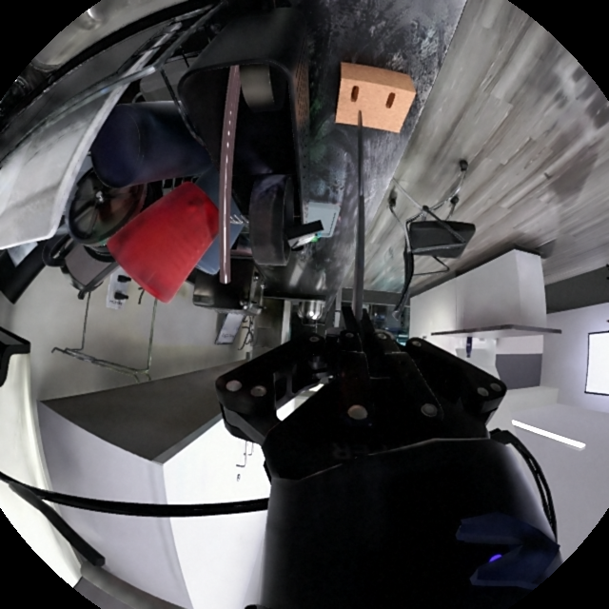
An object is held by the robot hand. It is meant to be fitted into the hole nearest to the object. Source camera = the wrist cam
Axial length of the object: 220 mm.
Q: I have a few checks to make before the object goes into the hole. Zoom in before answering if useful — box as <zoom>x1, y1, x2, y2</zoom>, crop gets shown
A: <zoom>310, 50, 410, 150</zoom>
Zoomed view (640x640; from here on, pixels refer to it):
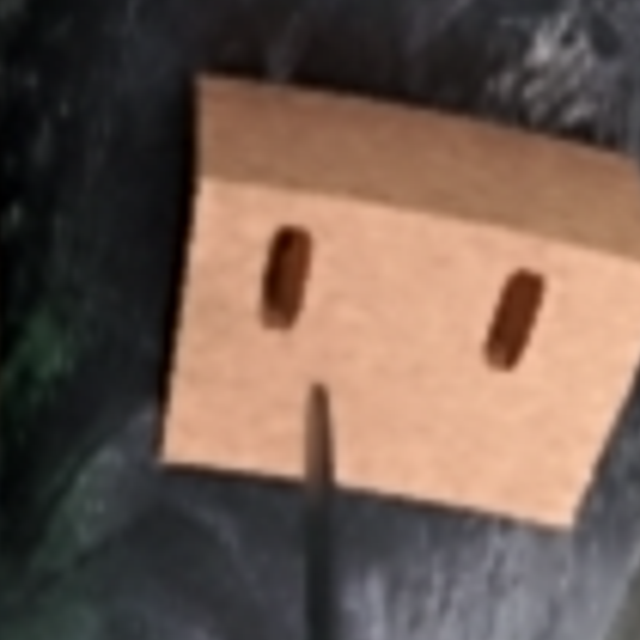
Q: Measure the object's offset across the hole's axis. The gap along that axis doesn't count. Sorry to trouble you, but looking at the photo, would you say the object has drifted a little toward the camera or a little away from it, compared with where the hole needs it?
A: away
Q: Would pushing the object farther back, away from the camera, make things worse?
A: Yes
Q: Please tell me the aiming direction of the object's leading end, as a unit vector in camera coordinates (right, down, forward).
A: [0.09, -0.99, 0.13]
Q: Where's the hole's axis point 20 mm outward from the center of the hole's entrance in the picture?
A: (288, 348)
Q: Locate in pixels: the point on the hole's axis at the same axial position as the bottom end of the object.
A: (290, 382)
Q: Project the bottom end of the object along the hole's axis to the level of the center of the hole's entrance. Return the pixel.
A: (307, 292)
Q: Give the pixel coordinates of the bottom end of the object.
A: (314, 395)
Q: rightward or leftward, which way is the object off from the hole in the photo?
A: rightward
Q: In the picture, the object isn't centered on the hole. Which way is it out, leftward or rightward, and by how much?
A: Rightward, 3 mm
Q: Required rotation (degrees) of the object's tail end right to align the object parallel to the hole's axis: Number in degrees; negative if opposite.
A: 0
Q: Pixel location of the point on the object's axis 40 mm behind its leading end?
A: (321, 571)
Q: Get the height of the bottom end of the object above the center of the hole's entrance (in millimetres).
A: 29 mm
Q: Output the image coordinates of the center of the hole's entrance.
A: (285, 280)
